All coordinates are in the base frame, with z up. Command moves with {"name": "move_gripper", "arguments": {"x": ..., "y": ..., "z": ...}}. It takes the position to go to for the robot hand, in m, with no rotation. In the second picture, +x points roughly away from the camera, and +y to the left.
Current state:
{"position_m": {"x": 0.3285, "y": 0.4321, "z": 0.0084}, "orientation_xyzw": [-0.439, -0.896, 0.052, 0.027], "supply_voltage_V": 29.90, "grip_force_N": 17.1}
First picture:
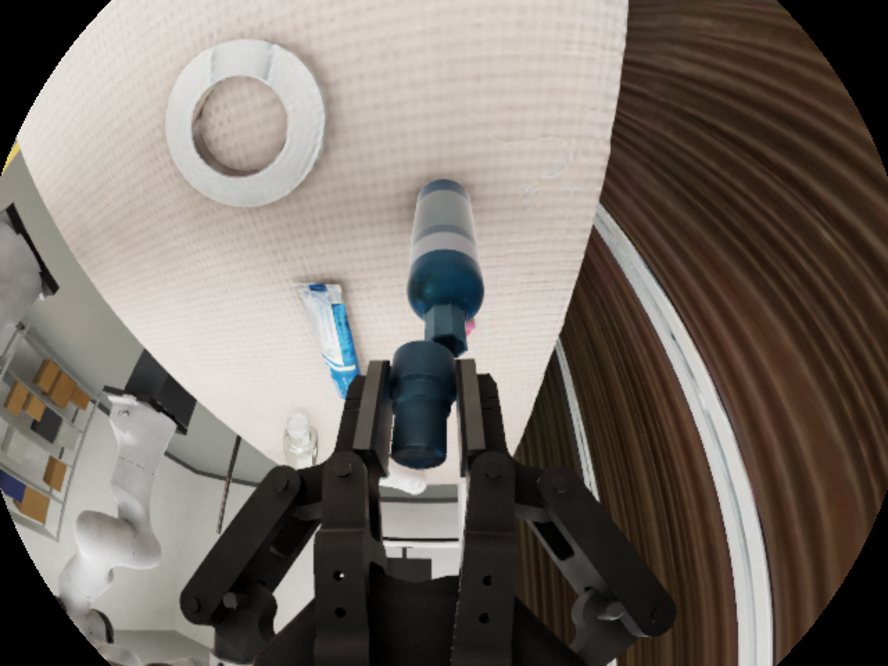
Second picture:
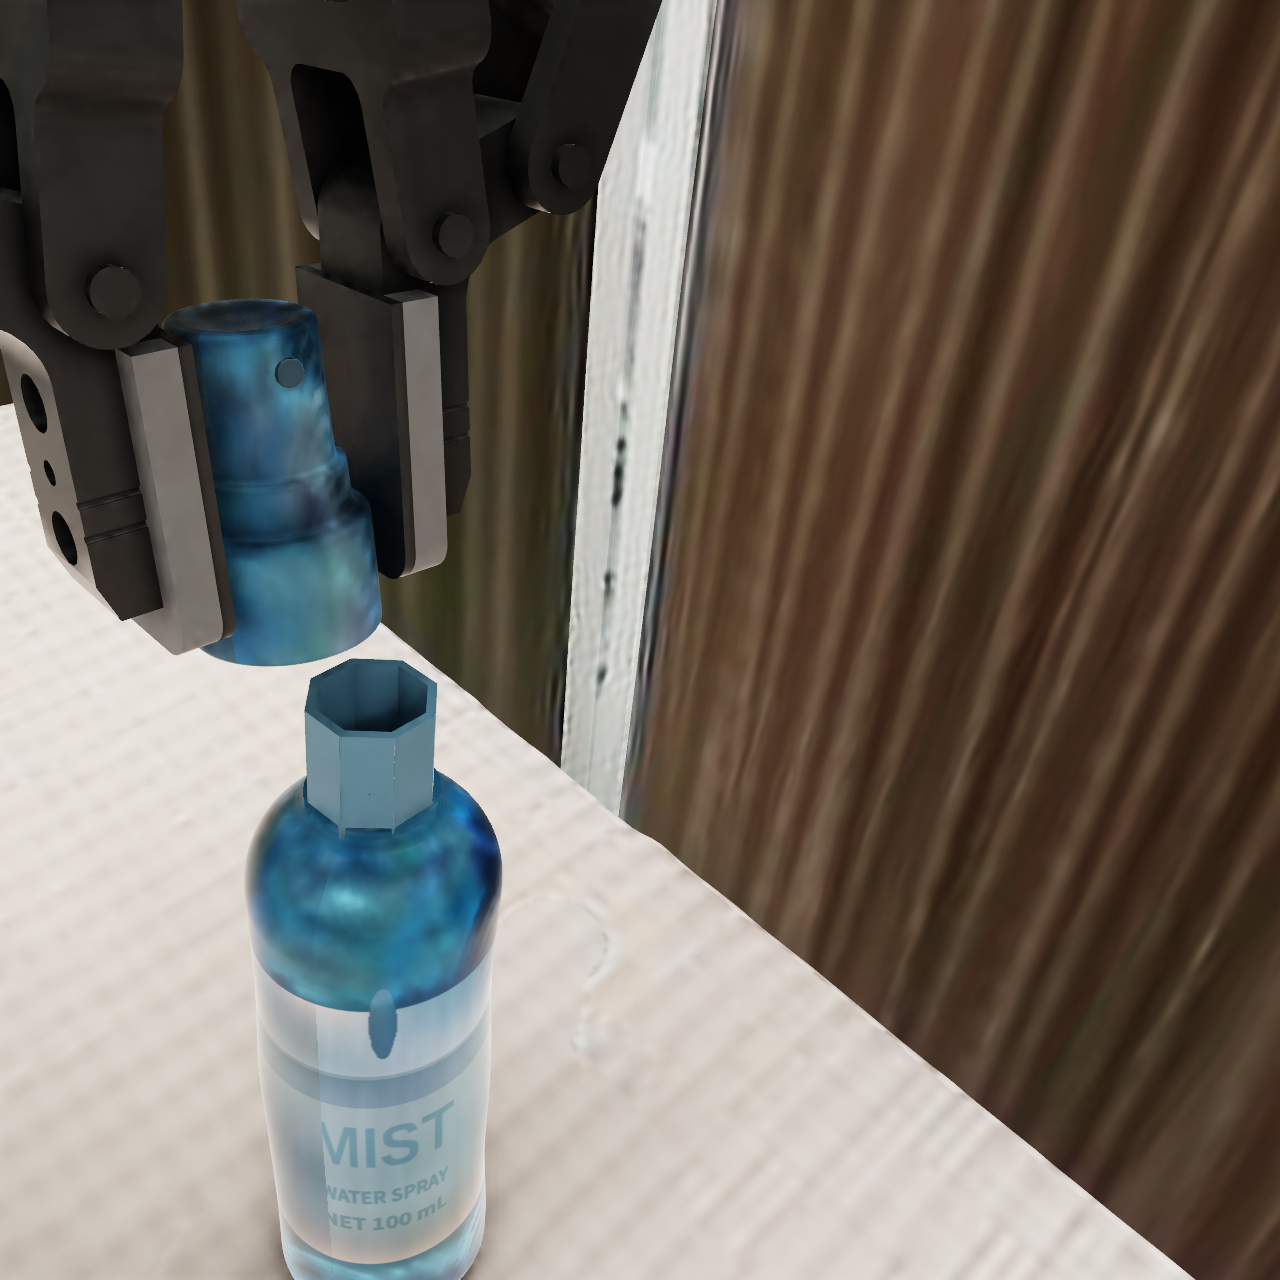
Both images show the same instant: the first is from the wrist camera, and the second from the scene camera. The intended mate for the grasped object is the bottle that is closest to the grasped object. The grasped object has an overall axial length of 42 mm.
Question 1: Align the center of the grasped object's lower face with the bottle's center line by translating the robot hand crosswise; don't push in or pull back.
{"name": "move_gripper", "arguments": {"x": 0.3288, "y": 0.4212, "z": 0.0084}}
